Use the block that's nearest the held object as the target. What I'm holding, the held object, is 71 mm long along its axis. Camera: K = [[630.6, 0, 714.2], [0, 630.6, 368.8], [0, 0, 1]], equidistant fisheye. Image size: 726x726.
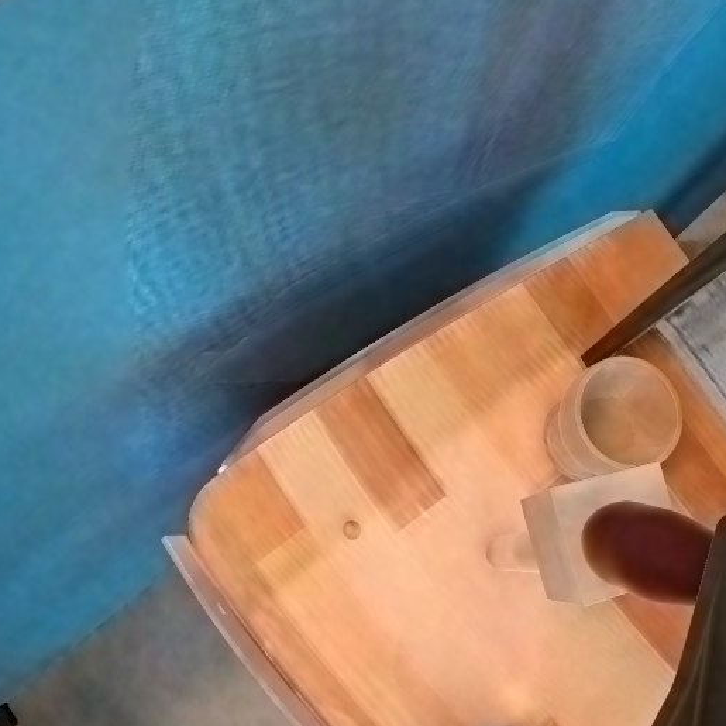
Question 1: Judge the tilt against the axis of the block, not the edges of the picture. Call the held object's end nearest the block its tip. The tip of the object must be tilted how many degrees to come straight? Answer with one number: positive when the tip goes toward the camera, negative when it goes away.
-4°

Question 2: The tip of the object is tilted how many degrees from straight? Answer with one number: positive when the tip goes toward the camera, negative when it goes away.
+4°

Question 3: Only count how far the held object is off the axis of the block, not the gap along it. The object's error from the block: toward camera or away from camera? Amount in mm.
Toward camera, 4.4 mm.

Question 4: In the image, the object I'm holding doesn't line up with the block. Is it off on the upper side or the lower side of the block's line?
lower

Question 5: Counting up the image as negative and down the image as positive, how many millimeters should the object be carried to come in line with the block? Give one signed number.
-1.5 mm

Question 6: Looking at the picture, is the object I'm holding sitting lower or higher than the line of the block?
lower

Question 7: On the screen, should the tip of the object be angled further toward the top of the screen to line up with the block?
No
